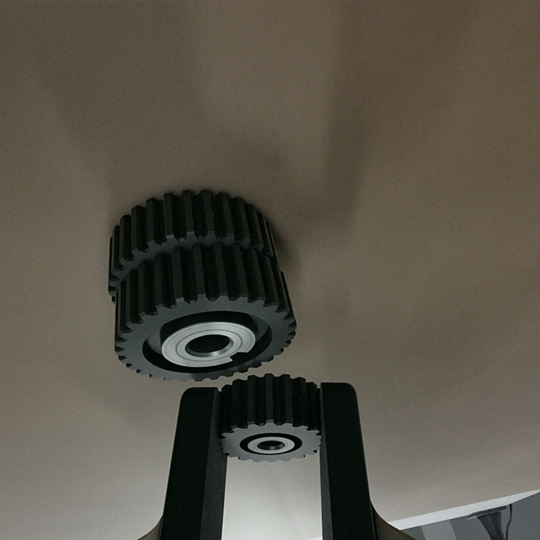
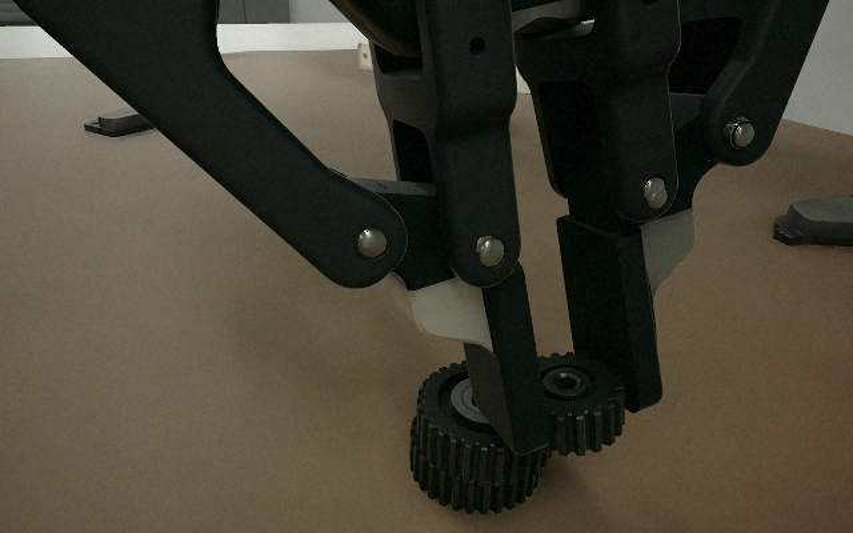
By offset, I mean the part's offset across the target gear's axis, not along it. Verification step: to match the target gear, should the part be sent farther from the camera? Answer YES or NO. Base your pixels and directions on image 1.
NO
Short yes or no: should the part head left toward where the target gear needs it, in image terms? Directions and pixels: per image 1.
Yes
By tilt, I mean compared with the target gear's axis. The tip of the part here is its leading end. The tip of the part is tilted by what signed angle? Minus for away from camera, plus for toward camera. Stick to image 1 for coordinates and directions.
-5°
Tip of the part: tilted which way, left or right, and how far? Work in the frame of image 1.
9° to the right
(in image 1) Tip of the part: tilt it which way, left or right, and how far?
9° to the left
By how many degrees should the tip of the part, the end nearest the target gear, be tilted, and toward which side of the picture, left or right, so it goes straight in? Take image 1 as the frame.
9° to the left
